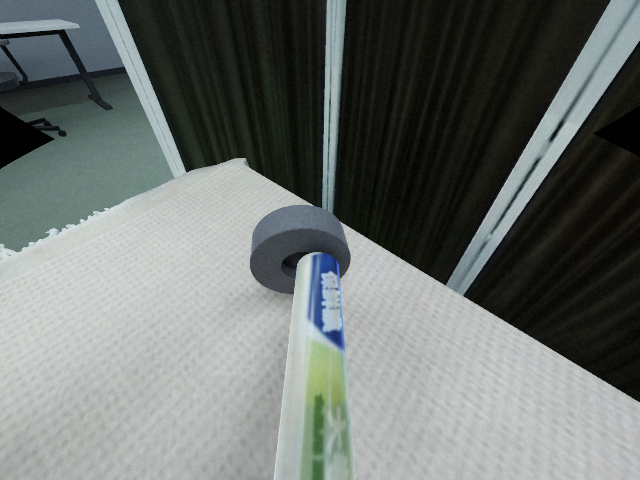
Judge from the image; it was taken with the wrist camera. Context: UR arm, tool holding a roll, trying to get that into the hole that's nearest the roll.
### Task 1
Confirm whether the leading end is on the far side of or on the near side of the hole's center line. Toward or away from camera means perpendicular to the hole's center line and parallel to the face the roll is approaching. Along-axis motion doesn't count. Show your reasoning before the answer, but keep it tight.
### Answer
Leading end at (317, 267), hole at (301, 265)
Gap along the axis ≈ 9.1 mm
Pushed straight in, it lands at (316, 259)
Its miss has a component of 4.1 px to the near side
Scale that way ≈ 0.69 px/mm
Offset = 4.1 / 0.69 = 5.9 mm
Answer: near side
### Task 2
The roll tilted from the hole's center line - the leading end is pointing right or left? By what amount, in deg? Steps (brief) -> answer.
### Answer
Leading end at (317, 267)
50 mm back along its center line: (317, 312)
If it were straight, that would be at (325, 316)
The difference has a component of 7.8 px left
At about 1.31 px/mm, that's 7.8 / 1.31 = 6.0 mm
Its back end leans asin(6.0 / 50) = 7° that way, so its leading end points right
Answer: right, 7 degrees
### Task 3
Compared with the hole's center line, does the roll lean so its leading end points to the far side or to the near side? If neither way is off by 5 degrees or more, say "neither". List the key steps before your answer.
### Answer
If it were straight, the roll would be seen about 51° from end-on
It's seen about 43° from end-on
Its back end leans 51 - 43 = 8° to the near side, so its leading end points to the far side
Answer: far side
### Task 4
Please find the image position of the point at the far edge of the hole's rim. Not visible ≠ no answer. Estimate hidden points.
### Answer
(303, 278)
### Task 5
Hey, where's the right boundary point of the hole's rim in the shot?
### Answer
(321, 263)
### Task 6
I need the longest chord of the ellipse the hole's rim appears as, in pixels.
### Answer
41 px
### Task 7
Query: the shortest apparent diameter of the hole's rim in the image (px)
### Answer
26 px
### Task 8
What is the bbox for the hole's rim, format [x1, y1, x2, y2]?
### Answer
[280, 251, 321, 278]
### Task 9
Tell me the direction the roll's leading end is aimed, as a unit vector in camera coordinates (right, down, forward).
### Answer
[0.00, -0.60, 0.80]
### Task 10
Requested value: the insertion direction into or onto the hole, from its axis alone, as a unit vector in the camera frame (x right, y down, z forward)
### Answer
[-0.12, -0.69, 0.71]
